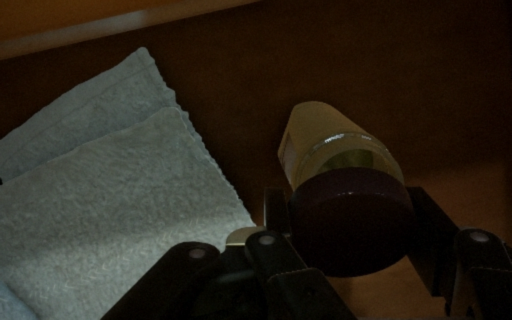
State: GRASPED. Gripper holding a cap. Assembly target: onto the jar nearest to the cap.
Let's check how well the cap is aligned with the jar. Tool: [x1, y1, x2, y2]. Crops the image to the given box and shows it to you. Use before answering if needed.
[210, 70, 440, 300]
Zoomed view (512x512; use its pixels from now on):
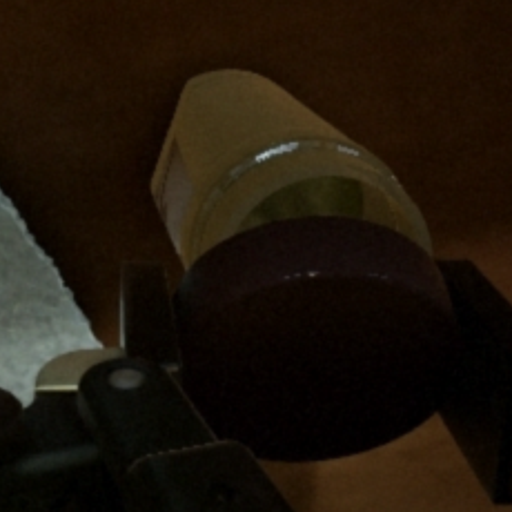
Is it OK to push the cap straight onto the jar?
No. Tilt the cap's rear end 3° to the right and 25° toward the top of the picture, pivoting on its leading end. Move the cap 7 mm to the right and 2 mm toward the top of the picture. Then guide it straight on.
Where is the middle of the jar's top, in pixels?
(322, 273)
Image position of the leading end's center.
(302, 318)
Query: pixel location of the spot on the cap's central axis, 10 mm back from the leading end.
(312, 368)
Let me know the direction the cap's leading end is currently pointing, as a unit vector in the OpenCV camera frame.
[0.00, -0.66, 0.75]
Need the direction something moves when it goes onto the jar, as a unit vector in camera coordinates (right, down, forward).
[-0.07, -0.28, 0.96]
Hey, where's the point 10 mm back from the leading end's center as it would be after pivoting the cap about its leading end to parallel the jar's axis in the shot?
(319, 344)
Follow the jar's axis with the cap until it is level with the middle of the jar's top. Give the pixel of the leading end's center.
(282, 288)
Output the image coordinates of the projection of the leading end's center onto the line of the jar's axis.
(345, 302)
